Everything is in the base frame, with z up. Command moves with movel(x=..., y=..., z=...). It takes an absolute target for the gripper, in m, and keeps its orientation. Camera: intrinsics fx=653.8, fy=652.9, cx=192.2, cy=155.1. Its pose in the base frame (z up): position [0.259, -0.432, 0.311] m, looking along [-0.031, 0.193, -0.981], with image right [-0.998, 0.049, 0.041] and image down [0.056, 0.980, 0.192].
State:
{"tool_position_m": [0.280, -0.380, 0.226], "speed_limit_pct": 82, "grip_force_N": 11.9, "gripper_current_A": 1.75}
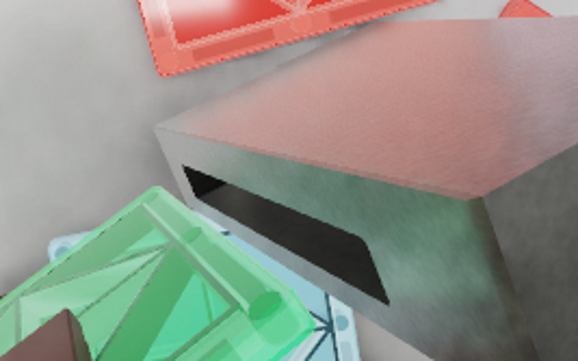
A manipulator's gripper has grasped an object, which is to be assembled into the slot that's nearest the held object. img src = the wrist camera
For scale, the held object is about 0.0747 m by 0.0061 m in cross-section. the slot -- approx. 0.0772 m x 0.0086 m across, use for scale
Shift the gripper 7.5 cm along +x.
movel(x=0.355, y=-0.380, z=0.226)
